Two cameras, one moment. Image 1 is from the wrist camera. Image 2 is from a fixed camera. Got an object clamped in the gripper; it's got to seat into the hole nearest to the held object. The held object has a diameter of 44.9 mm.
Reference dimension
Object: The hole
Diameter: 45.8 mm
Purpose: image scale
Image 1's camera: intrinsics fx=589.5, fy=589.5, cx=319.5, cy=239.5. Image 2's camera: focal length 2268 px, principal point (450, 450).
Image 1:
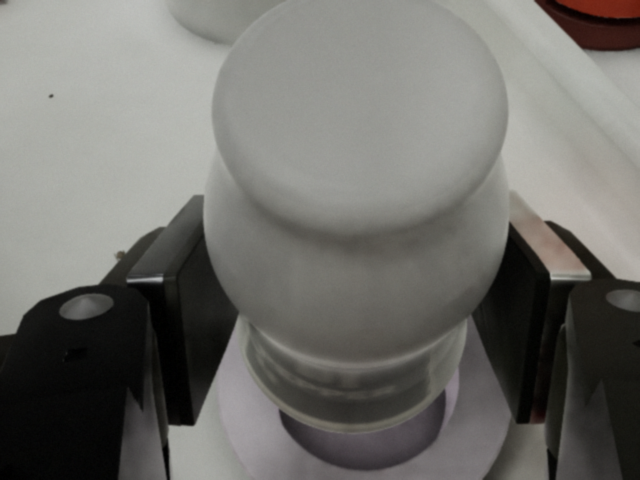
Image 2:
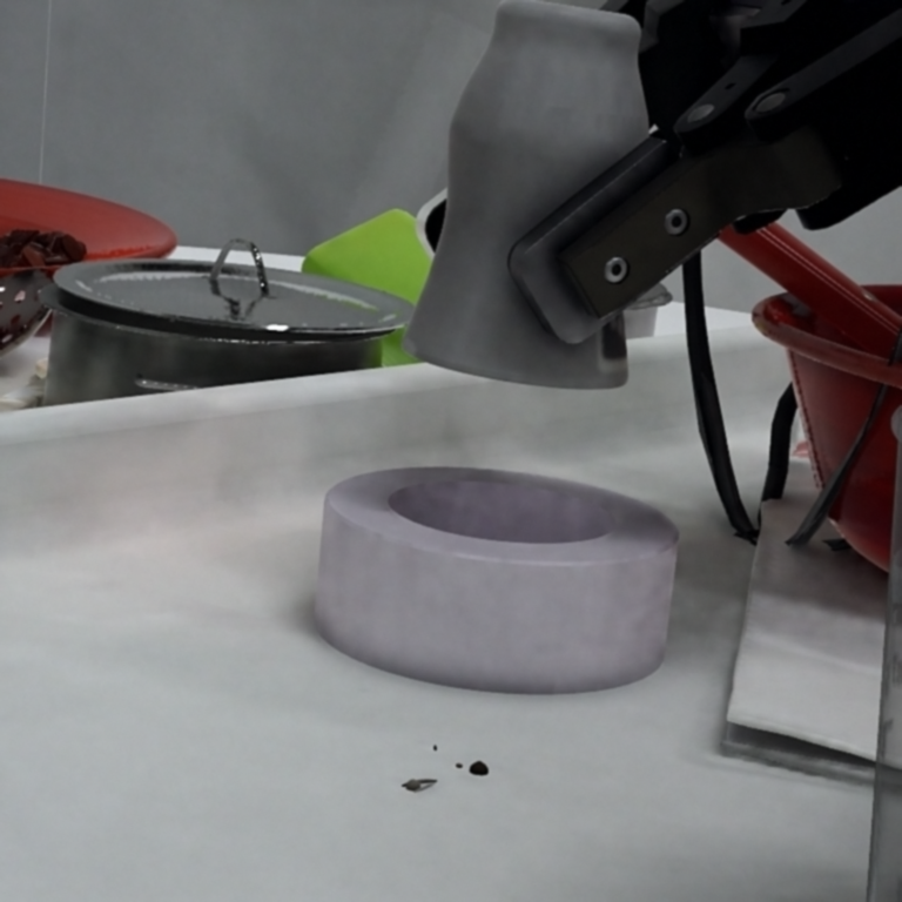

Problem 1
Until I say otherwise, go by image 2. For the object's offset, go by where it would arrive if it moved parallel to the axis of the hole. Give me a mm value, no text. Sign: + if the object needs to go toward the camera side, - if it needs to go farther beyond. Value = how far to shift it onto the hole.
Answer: -3
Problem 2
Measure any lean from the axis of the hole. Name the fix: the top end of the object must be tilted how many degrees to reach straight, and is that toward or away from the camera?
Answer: 2 degrees toward the camera
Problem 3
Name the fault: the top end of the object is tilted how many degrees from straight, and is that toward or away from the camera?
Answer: 2 degrees away from the camera
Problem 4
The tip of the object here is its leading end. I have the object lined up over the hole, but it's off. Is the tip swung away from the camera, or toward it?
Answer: Toward the camera.
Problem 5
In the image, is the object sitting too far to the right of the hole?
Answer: No
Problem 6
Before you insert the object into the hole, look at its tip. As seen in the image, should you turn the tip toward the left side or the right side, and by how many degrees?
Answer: The right side, 3 degrees
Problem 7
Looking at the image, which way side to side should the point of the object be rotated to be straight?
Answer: Right
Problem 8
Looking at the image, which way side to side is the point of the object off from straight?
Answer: Left
